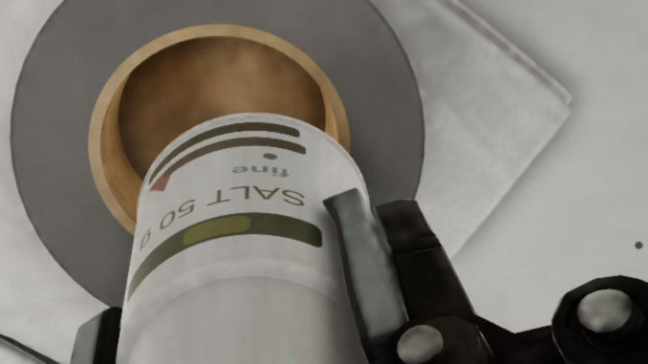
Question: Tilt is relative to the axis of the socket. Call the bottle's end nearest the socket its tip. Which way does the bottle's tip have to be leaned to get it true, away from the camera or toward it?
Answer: Away

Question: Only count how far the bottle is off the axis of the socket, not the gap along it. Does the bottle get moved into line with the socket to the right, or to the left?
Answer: left

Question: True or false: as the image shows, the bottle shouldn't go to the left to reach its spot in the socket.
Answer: False

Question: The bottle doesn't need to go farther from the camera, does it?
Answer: No, it doesn't.
